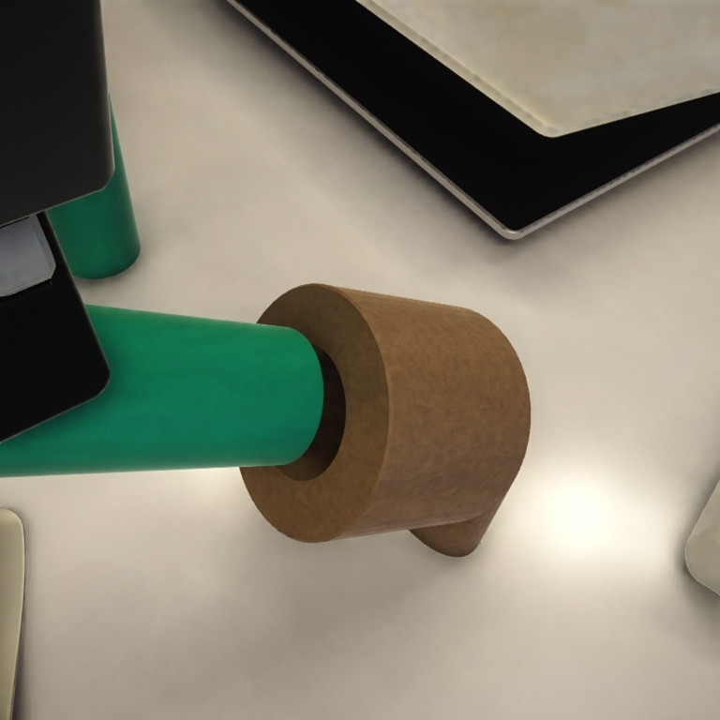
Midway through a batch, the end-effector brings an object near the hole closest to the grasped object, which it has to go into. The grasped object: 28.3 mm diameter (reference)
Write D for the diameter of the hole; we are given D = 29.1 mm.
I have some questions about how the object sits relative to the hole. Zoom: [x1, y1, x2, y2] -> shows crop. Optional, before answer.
[60, 200, 440, 580]
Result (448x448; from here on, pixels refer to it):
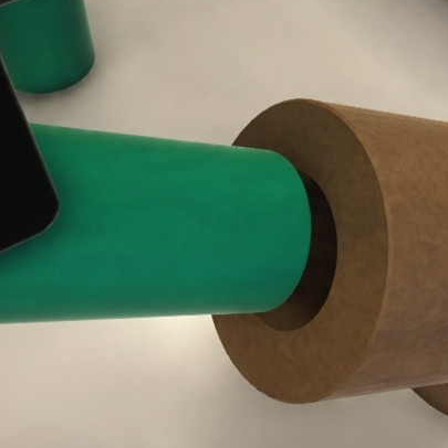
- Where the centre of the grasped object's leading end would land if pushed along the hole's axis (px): (286, 231)
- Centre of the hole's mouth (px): (283, 249)
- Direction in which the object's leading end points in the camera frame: [0.74, 0.06, 0.67]
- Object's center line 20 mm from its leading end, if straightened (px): (158, 227)
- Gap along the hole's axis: 5.6 mm
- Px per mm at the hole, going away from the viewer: 3.4
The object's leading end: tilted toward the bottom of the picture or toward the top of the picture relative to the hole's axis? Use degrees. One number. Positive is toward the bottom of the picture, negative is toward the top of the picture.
0
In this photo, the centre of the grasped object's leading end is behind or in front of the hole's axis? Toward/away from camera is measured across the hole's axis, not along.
In front
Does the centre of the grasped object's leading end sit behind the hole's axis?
No
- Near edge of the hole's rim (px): (337, 250)
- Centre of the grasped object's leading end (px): (260, 230)
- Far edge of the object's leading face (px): (215, 230)
